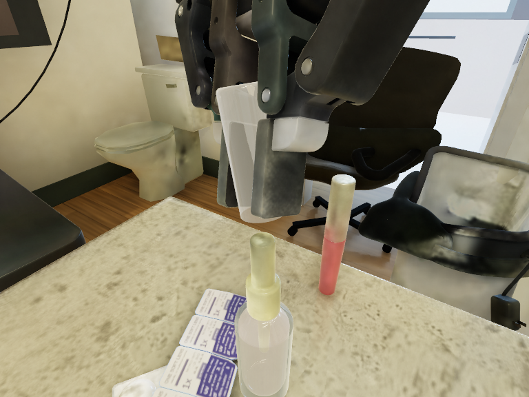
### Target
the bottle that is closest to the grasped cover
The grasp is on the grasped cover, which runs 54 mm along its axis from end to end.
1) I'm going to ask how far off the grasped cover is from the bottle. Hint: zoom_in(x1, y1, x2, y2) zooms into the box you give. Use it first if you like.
zoom_in(180, 70, 370, 260)
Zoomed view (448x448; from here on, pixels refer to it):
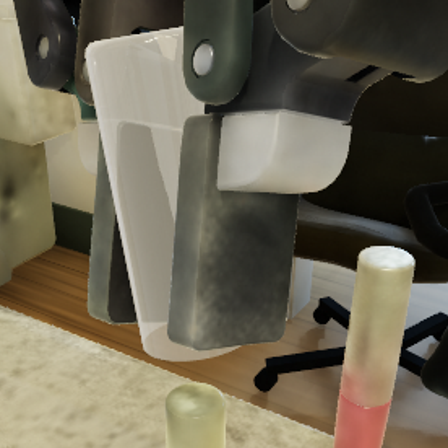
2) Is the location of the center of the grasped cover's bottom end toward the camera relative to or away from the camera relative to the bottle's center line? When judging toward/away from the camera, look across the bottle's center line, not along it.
away
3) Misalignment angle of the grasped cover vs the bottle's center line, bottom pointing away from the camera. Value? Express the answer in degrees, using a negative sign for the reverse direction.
-10
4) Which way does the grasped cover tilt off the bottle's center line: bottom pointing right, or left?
right
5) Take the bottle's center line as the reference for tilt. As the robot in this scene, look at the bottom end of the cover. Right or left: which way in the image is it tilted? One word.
right
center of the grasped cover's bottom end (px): [198, 336]
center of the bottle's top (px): [195, 398]
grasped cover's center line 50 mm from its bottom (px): [151, 60]
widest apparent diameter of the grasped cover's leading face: 112 px
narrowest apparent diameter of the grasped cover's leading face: 44 px
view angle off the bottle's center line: 51 degrees
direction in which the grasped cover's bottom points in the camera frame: [0.15, 0.92, 0.35]
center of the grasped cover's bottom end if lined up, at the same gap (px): [194, 342]
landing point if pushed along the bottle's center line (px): [198, 392]
